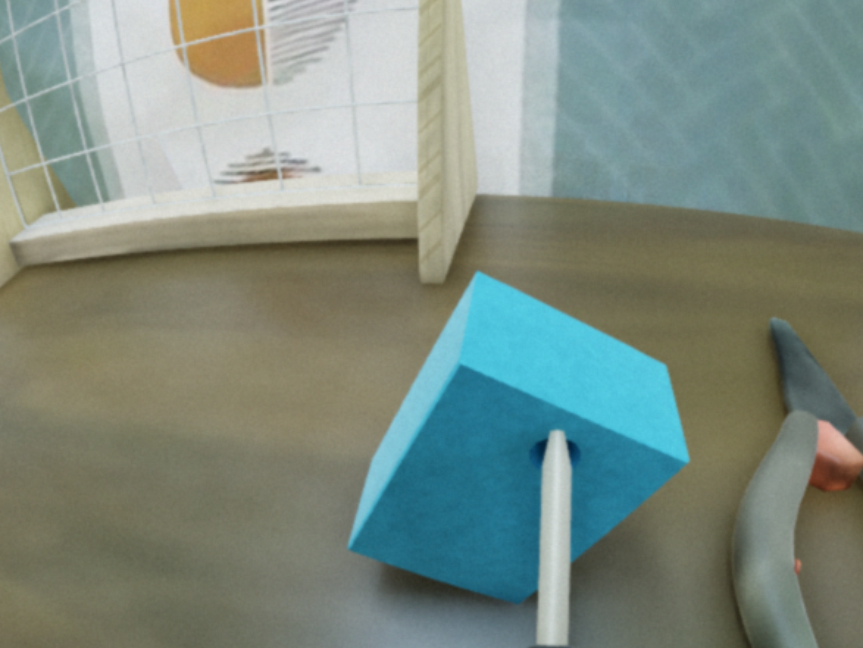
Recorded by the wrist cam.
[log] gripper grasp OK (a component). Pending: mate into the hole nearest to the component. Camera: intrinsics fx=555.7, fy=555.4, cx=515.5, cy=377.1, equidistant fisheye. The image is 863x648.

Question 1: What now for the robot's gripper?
Tilt the component's tail end 26° closer to the camera, pivoting on its leading end. Move the component 6.6 mm farther from the camera. Then slide it straight in.
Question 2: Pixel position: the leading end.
(557, 432)
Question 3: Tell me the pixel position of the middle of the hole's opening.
(555, 455)
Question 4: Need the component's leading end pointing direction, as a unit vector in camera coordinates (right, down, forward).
[0.04, -0.91, 0.41]
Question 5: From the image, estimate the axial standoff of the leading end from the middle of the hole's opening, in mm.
0.7 mm
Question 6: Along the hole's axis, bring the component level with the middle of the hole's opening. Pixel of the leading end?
(557, 429)
